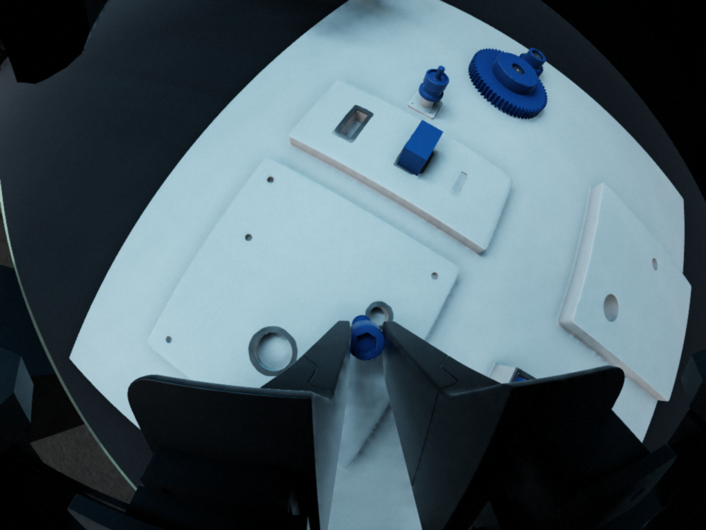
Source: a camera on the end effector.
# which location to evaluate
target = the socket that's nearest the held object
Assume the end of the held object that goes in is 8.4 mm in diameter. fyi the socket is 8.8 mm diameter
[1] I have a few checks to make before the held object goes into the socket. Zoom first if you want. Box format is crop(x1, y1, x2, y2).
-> crop(320, 290, 420, 390)
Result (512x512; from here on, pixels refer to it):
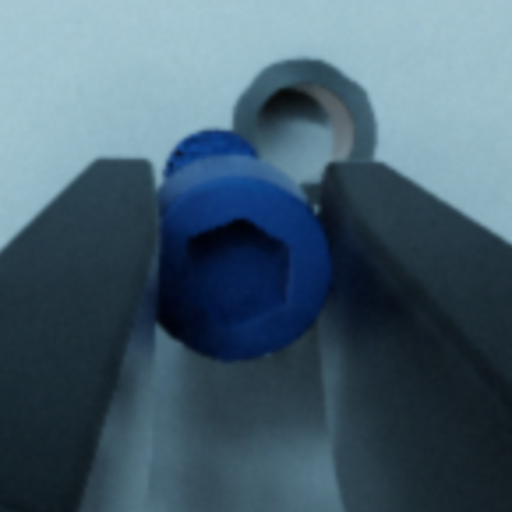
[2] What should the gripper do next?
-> Tilt the held object's tail end 3° right and 12° up in the image, pivoting on its leading end. Move the held object 8.2 mm right and 3.6 mm up in the image. Then slide it straight in.
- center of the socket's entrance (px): [304, 133]
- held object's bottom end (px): [213, 176]
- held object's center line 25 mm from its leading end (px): [235, 252]
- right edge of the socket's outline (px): [355, 133]
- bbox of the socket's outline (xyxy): [254, 83, 355, 183]
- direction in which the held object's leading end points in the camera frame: [-0.03, -0.02, 1.00]
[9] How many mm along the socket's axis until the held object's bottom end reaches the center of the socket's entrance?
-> Unclear when looking along the axis: probably 0 to 6 mm. A side view would help.
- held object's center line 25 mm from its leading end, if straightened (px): [256, 175]
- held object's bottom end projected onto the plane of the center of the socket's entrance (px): [209, 176]
